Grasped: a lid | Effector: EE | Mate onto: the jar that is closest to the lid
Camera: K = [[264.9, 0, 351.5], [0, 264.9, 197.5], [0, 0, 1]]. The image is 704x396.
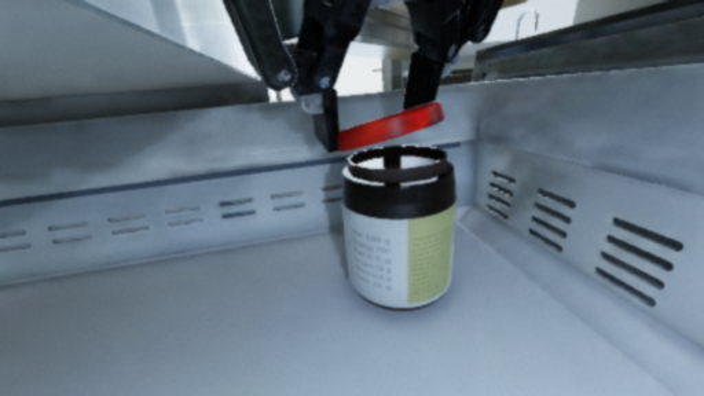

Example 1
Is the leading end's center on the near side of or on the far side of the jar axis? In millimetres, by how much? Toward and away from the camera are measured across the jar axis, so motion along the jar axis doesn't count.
Hard to tell from this view: probably between 1.0 mm to the near side and 14.0 mm to the far side. A closer look or another angle would help.
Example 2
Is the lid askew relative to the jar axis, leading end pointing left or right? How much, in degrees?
13° right
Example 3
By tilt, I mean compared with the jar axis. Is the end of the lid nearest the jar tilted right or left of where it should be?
right
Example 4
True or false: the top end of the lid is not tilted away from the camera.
False
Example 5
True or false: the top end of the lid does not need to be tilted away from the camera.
True
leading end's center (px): (389, 135)
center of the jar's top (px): (396, 154)
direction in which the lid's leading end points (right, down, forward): [0.29, 0.93, 0.24]
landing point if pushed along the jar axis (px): (389, 152)
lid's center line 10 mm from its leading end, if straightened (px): (388, 118)
